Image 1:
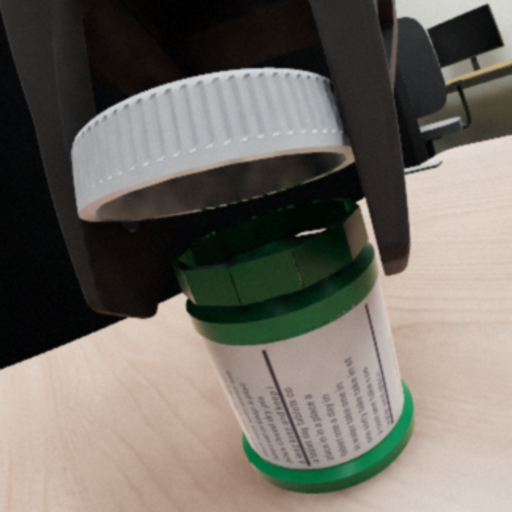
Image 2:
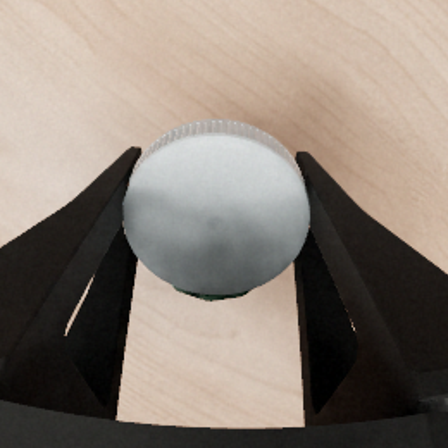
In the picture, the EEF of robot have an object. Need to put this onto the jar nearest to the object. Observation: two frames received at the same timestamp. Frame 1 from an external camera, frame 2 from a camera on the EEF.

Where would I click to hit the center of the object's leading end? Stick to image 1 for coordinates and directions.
(222, 192)
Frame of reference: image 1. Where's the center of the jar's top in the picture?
(264, 229)
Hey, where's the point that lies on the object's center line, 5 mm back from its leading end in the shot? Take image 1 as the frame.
(214, 159)
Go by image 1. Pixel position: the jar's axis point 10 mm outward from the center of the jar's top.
(247, 176)
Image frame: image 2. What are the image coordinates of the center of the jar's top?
(214, 242)
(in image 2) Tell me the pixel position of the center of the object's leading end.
(216, 203)
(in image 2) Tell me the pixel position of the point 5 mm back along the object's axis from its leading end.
(216, 214)
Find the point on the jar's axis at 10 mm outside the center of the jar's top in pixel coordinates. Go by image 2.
(214, 257)
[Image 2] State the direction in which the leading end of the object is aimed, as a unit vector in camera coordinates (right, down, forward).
[0.03, -0.30, 0.95]
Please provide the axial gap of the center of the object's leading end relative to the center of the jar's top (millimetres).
9.7 mm
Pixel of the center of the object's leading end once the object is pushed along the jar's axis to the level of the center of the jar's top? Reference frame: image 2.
(216, 192)
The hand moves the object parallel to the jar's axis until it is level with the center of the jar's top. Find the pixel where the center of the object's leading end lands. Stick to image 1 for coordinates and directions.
(243, 254)
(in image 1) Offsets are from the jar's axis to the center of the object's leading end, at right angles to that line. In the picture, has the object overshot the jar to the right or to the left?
It has overshot to the left.
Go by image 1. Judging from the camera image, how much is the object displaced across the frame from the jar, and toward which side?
4.6 mm toward the left
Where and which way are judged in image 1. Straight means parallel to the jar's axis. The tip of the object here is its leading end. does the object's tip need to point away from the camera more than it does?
yes
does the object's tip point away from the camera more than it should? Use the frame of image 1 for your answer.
no
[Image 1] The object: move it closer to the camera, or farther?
Farther
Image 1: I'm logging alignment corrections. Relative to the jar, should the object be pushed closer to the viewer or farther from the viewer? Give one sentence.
It should be pushed farther from the viewer.
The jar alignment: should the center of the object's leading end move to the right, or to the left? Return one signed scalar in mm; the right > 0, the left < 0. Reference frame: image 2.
-0.4
